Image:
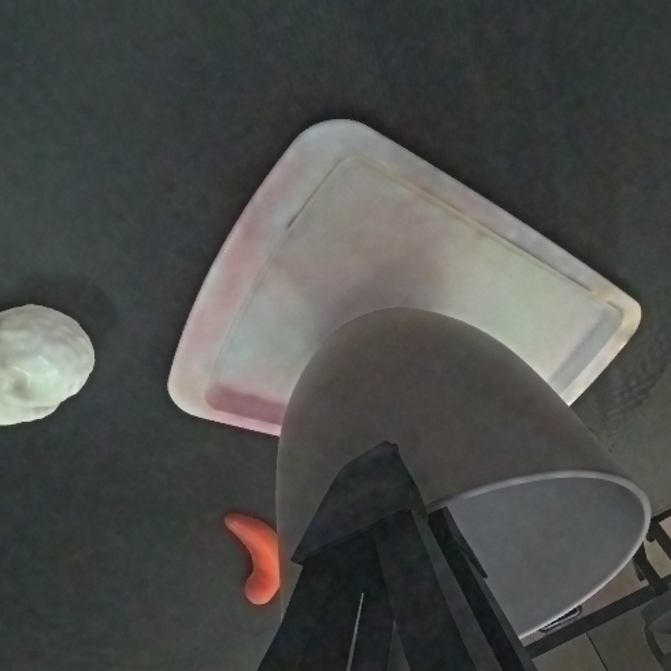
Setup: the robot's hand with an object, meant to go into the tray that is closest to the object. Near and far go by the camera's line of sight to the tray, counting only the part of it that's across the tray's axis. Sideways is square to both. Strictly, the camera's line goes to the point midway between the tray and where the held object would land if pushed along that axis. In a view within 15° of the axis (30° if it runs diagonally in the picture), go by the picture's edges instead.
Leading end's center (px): [385, 372]
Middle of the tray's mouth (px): [434, 356]
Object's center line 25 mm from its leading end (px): [400, 409]
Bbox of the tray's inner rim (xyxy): [187, 135, 635, 470]
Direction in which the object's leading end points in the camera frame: [-0.27, -0.64, 0.72]
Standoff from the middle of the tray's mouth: 5 mm
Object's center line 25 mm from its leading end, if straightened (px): [401, 409]
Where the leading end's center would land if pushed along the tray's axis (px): [382, 365]
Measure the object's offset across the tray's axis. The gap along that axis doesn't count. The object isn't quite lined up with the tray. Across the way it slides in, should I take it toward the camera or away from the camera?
away
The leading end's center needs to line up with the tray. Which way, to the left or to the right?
Right
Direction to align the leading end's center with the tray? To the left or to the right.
Right
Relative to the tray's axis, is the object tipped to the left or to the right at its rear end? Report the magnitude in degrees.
1° left
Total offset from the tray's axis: 27 mm
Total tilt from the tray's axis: 1°
